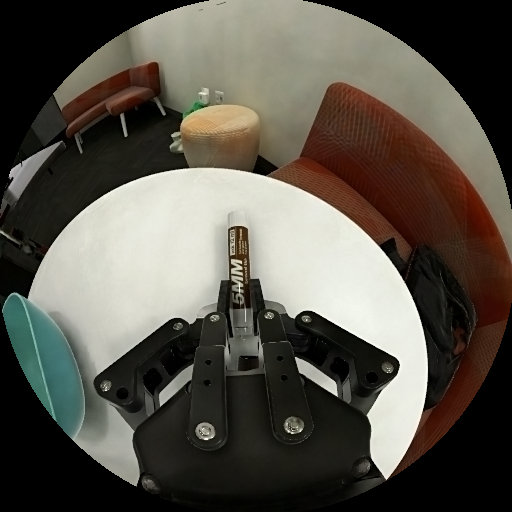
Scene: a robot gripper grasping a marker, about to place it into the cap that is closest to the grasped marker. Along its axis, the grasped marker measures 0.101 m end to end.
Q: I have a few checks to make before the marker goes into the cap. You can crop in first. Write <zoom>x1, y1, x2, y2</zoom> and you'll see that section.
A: <zoom>190, 270, 310, 390</zoom>
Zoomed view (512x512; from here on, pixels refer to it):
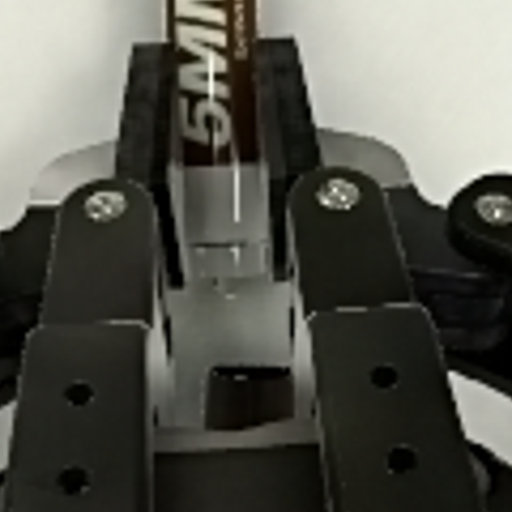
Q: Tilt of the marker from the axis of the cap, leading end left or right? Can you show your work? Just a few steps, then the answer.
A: Leading end at (228, 296)
50 mm back along its center line: (211, 14)
If it were straight, that would be at (240, 18)
The difference has a component of 28.2 px left
At about 5.51 px/mm, that's 28.2 / 5.51 = 5.1 mm
Its rear end leans asin(5.1 / 50) = 6° that way, so its leading end points right
Final answer: Right
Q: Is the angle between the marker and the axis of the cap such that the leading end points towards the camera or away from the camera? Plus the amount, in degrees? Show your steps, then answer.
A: If it were straight, the marker would be seen about 86° from end-on
It's seen about 83° from end-on
Its rear end leans 86 - 83 = 3° towards the camera, so its leading end points away from the camera
Final answer: 3° away
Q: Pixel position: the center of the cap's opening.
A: (251, 371)
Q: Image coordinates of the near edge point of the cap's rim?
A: (252, 378)
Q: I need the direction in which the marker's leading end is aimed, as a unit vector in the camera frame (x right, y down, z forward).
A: [0.07, 0.94, -0.33]
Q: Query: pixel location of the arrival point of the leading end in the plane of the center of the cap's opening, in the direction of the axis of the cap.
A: (225, 373)
